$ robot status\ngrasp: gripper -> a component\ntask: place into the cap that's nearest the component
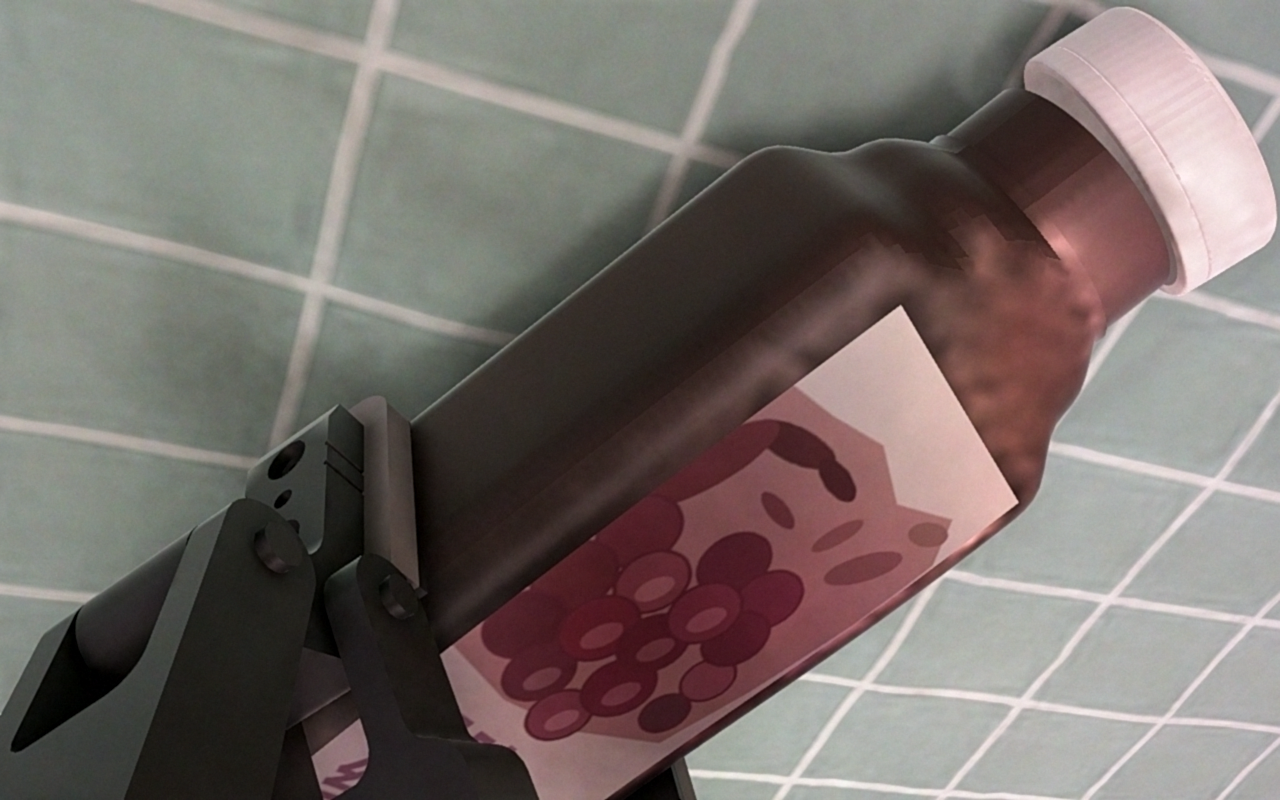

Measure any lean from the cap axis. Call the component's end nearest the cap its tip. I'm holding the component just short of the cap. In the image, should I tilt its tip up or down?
Down
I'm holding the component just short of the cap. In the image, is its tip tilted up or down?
Up
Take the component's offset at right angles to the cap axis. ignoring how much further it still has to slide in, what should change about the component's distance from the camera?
make it farther
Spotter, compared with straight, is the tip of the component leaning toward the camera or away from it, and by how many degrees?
Away from the camera, 8°
